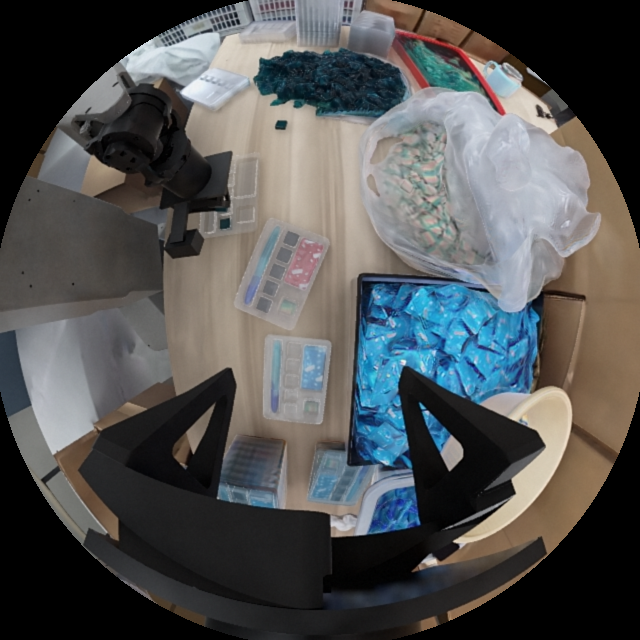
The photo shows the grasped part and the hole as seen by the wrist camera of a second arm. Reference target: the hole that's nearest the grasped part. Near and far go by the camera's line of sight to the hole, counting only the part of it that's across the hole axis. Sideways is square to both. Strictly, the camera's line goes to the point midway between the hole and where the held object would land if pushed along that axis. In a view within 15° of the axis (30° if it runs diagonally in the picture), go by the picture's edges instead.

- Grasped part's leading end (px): [223, 207]
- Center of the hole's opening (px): [224, 207]
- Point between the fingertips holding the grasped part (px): [223, 205]
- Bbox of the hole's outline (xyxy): [218, 200, 231, 214]
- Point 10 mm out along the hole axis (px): [222, 205]
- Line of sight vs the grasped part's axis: 30°
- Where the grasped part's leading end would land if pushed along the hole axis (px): [223, 207]
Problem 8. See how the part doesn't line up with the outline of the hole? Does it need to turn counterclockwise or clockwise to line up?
counterclockwise
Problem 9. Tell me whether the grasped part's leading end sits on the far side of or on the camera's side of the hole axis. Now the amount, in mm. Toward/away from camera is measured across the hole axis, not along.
Far side, 2 mm
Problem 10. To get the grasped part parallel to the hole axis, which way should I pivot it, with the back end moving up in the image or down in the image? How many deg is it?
Can't tell exactly from this view: probably between 30° up and 9° down. I'd look again from closer, or from another side.
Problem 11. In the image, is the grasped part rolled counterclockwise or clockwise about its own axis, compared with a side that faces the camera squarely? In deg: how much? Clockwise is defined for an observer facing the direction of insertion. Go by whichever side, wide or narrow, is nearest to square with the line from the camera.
Counterclockwise, 30°
